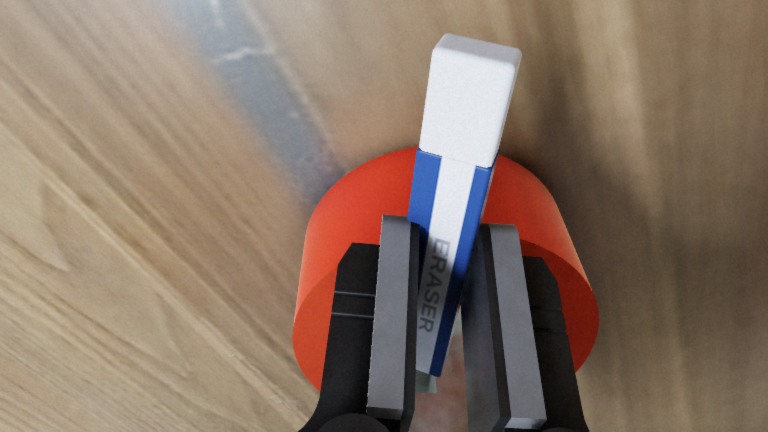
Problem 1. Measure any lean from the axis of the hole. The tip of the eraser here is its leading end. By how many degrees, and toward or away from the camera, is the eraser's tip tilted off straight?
2.2 degrees, away from the camera.
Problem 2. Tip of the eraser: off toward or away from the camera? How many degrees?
Away, 2.2°
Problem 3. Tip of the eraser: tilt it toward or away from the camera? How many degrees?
Toward, 2.2°
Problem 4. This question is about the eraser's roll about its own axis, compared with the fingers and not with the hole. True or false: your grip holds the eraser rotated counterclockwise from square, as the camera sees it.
False
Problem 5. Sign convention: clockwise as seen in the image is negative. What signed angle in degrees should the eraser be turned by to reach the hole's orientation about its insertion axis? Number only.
20.8
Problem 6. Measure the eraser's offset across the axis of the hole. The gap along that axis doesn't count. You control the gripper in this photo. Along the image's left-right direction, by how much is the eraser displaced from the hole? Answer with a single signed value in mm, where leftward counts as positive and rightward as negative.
-1.5 mm
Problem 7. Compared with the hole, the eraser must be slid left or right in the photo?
Left
